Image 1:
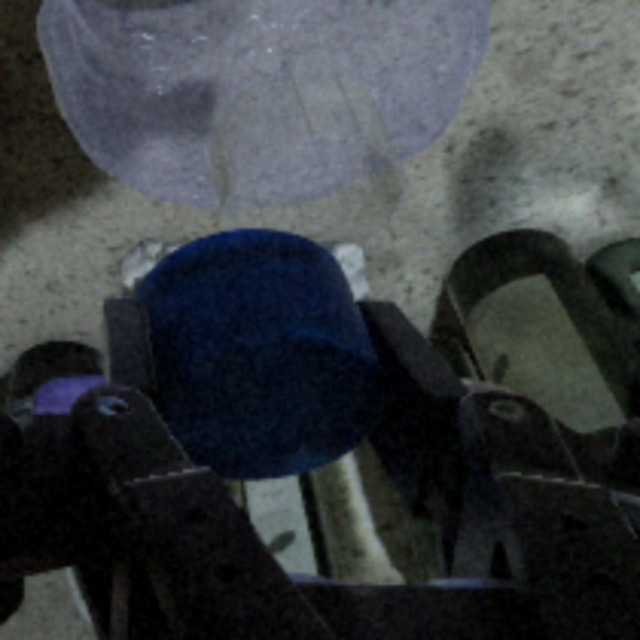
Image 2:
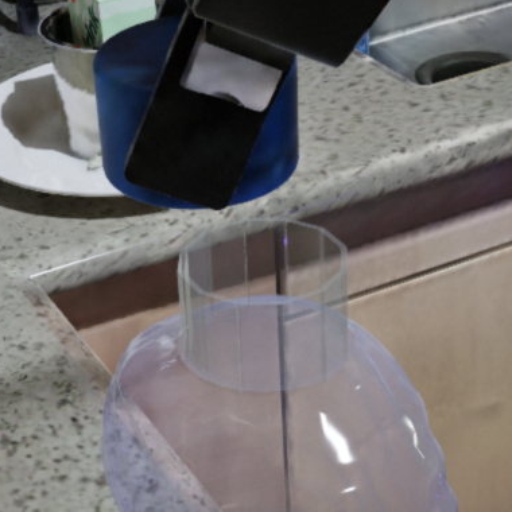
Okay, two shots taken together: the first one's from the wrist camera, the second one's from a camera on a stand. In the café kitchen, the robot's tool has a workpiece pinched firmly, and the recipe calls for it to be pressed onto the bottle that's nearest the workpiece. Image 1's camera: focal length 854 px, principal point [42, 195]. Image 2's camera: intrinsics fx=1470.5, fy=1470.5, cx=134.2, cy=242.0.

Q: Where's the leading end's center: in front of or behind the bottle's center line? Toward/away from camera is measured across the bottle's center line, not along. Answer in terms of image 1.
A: Behind
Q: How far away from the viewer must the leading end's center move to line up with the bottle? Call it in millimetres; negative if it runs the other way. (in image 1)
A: -6
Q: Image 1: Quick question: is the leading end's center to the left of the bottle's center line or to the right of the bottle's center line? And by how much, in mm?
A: 19 mm left
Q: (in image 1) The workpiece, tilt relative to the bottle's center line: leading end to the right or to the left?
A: Left
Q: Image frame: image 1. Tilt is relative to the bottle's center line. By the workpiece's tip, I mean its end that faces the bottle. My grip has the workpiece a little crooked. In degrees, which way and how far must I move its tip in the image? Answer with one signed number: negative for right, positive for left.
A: -2°
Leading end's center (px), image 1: [237, 302]
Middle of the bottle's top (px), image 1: [314, 204]
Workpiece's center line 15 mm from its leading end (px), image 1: [251, 364]
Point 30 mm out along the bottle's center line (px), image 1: [352, 322]
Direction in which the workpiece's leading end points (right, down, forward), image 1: [-0.01, -0.67, 0.75]
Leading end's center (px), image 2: [200, 164]
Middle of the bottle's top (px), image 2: [261, 259]
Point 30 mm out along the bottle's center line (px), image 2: [256, 130]
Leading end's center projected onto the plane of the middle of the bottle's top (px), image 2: [204, 224]
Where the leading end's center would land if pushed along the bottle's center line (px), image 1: [226, 247]
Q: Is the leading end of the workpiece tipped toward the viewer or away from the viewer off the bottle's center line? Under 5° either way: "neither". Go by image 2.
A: neither
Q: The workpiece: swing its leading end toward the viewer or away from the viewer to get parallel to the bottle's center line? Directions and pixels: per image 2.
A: Toward
